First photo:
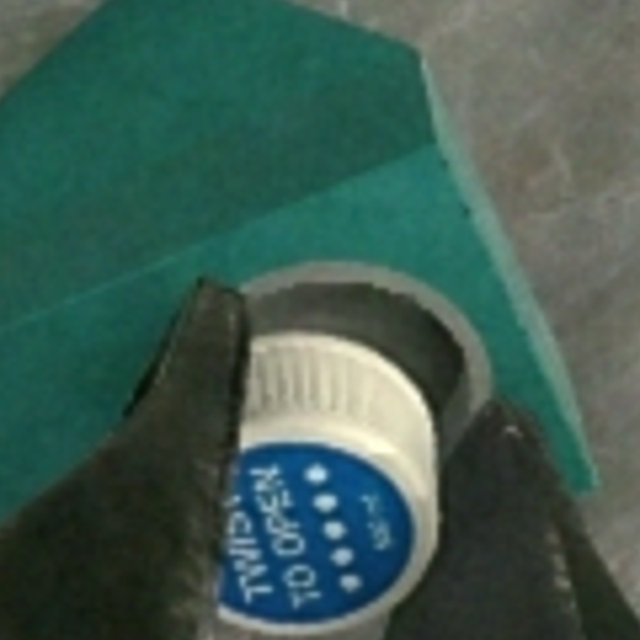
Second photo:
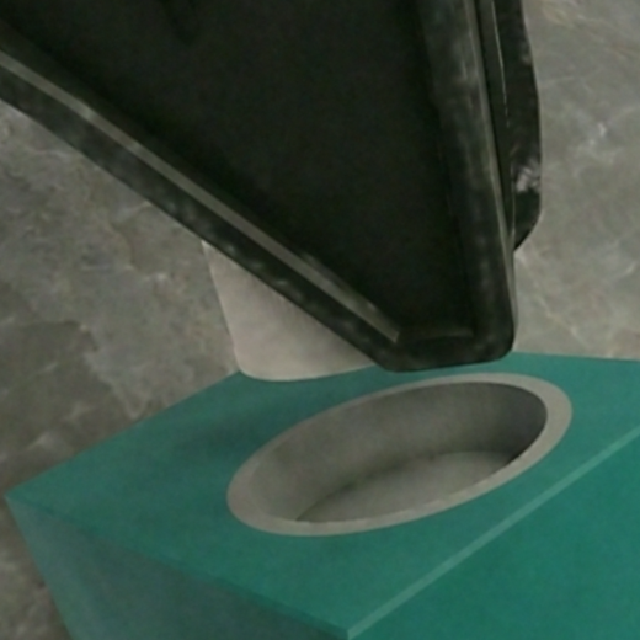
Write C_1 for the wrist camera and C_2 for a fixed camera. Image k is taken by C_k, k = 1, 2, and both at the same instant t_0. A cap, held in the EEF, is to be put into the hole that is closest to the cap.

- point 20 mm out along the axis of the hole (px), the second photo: [343, 268]
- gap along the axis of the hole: 12 mm
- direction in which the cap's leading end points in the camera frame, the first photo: [0.03, -0.43, 0.90]
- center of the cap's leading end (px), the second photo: [374, 324]
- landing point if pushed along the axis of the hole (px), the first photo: [295, 385]
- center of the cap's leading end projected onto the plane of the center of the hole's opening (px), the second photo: [402, 427]
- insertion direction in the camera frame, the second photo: [0.29, 0.85, 0.45]
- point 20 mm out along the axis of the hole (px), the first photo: [335, 507]
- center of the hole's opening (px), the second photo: [393, 445]
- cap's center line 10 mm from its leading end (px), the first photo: [294, 504]
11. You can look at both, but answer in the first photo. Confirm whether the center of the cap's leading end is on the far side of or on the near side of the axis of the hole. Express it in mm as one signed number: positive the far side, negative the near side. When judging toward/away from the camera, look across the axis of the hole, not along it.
-2
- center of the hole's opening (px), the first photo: [331, 401]
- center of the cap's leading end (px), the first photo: [295, 447]
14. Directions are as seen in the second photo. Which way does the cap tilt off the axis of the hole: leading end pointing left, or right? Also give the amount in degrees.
0°
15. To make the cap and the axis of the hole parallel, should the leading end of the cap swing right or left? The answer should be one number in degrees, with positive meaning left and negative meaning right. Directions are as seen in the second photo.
0
